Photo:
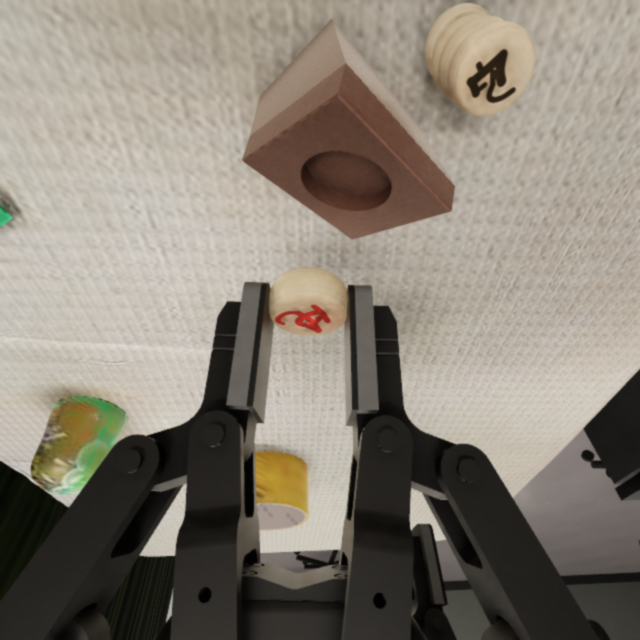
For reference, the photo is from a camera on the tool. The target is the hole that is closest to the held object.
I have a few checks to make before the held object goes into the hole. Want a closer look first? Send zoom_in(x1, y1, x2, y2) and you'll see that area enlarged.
zoom_in(200, 80, 470, 350)
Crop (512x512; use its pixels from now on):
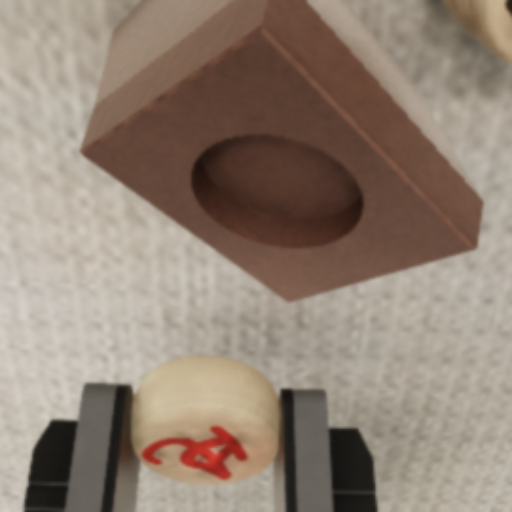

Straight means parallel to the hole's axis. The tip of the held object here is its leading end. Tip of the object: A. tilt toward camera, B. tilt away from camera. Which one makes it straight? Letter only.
A

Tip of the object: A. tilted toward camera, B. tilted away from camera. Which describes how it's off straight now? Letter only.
B

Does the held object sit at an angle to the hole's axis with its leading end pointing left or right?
left

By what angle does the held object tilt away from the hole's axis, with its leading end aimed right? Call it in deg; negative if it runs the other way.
-9

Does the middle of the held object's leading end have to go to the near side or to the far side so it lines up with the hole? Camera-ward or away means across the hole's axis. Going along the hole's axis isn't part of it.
near side

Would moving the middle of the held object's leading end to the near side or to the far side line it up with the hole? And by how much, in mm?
5.8 mm to the near side

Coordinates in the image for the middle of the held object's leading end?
(207, 396)

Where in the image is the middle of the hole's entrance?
(275, 197)

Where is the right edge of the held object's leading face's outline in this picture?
(276, 404)

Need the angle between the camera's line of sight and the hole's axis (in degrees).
55

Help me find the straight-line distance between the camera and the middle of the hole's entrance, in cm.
13.5 cm

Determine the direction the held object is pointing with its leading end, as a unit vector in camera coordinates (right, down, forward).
[0.02, -0.85, 0.53]

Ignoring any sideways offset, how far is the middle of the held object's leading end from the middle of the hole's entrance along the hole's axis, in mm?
36.6 mm

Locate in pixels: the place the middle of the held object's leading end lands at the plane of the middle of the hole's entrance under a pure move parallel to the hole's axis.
(252, 211)
